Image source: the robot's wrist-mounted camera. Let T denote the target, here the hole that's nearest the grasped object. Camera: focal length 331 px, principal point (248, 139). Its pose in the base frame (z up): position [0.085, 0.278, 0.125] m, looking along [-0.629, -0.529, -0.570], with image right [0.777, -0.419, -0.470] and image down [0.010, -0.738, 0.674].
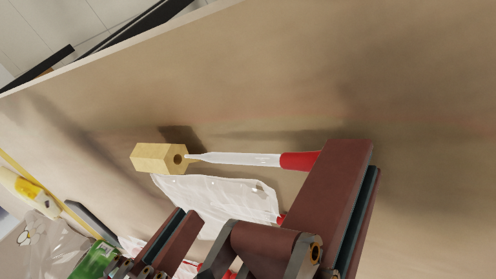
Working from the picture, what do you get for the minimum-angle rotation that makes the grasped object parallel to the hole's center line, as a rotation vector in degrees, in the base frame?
[0, -1, 0]
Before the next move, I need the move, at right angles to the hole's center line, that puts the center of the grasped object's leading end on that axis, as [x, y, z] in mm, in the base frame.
[0.0, -3.0, 0.8]
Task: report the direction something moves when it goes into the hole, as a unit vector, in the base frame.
[-1.00, 0.00, 0.00]
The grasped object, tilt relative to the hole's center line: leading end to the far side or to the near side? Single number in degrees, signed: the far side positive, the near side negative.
-1
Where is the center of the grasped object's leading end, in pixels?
(185, 156)
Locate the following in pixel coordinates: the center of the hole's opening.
(177, 159)
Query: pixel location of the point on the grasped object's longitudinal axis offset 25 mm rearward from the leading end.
(212, 157)
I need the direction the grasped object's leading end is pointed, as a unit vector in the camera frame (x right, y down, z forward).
[-0.79, 0.00, 0.62]
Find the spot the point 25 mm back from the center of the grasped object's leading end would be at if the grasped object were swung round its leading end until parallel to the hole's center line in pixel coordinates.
(211, 157)
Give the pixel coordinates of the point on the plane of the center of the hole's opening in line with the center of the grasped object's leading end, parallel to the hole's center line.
(176, 155)
